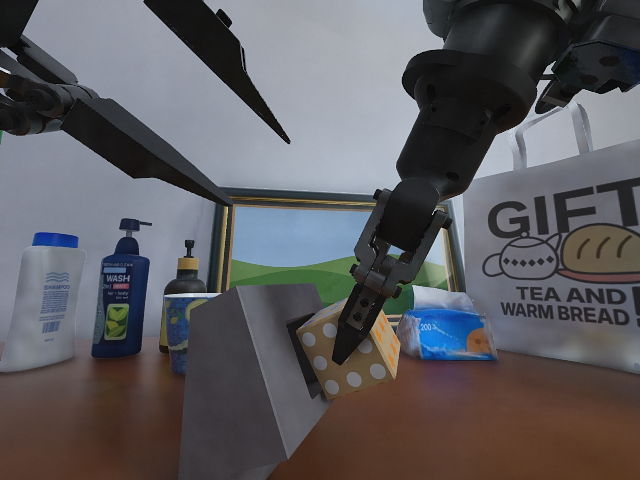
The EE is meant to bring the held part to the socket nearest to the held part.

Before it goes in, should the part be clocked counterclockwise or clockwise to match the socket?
clockwise

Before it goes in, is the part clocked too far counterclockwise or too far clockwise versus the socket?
counterclockwise

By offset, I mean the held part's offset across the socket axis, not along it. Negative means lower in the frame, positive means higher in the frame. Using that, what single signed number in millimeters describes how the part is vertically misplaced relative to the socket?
-3 mm

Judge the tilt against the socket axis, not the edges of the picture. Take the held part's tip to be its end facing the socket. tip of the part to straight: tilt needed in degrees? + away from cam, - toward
-3°

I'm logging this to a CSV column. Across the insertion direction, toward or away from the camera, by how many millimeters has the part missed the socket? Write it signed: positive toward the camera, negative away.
-8
